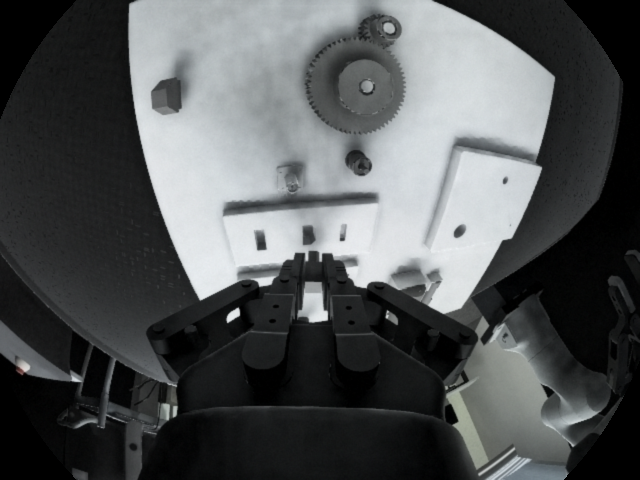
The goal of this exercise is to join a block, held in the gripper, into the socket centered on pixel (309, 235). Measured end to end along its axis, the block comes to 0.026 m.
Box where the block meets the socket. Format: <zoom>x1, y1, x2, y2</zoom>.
<zoom>260, 200, 360, 300</zoom>
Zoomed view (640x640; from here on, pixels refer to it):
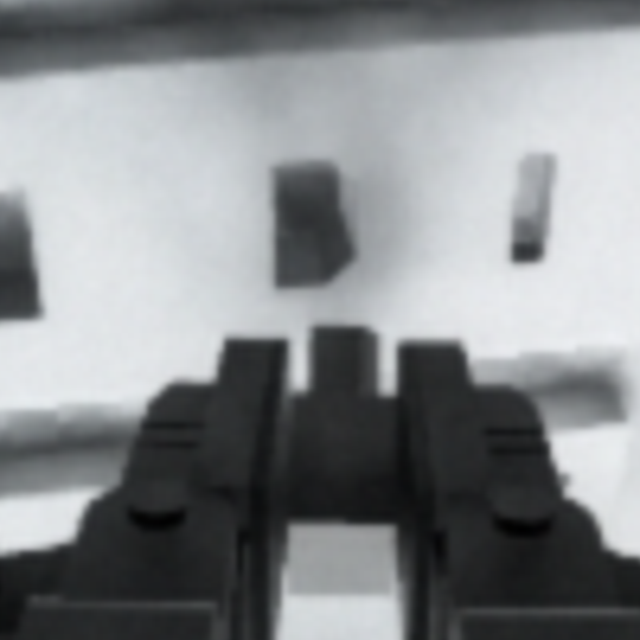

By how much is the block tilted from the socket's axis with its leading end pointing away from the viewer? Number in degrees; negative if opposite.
-15.4

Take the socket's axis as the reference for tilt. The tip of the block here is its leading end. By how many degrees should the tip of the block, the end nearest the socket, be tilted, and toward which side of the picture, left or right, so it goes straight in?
14.0° to the left

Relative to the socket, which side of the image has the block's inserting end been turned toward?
Right

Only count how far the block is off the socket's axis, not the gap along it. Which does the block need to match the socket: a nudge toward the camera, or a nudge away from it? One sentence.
It needs a nudge toward the camera.

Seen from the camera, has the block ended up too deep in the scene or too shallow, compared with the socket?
Too deep

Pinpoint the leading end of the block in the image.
(345, 362)

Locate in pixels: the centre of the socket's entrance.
(315, 225)

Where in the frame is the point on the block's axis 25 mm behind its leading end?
(341, 555)

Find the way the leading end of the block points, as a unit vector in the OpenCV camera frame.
[0.01, -0.83, 0.57]

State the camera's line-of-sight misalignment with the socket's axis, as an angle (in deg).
37.9°

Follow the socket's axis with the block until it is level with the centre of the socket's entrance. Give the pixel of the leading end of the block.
(329, 303)

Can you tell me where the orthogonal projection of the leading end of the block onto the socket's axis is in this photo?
(330, 283)

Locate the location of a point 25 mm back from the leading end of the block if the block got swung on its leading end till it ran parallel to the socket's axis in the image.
(386, 515)
